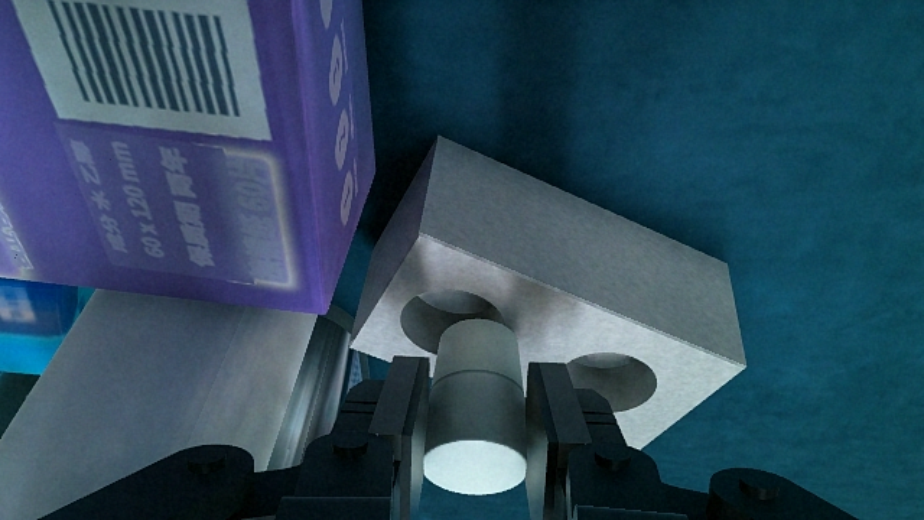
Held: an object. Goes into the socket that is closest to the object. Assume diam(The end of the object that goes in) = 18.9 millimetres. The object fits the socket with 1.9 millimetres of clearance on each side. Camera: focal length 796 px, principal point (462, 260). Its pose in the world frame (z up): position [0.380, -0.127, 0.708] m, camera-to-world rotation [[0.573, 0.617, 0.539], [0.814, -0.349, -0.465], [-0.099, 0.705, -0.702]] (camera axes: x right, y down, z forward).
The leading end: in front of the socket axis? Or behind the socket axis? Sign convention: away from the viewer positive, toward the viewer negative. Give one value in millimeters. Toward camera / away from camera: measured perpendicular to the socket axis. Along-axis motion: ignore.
1.4
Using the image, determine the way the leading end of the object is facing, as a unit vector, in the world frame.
[-0.04, -0.04, -1.00]
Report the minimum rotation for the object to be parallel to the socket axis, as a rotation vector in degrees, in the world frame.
[2, -3, 0]
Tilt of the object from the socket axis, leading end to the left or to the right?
left
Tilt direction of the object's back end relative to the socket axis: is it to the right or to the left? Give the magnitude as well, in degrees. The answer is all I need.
right, 3 degrees
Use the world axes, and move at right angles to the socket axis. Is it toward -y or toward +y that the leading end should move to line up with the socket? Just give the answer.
-y
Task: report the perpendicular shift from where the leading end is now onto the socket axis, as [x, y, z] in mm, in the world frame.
[-4.9, -3.8, 0.0]
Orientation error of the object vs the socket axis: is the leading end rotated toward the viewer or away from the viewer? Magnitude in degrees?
toward, 1 degree
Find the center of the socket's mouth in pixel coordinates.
(452, 325)
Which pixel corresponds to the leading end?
(478, 342)
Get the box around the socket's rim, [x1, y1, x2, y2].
[400, 289, 505, 358]
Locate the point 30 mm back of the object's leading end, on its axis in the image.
(474, 469)
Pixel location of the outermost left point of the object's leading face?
(439, 339)
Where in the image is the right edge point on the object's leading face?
(518, 346)
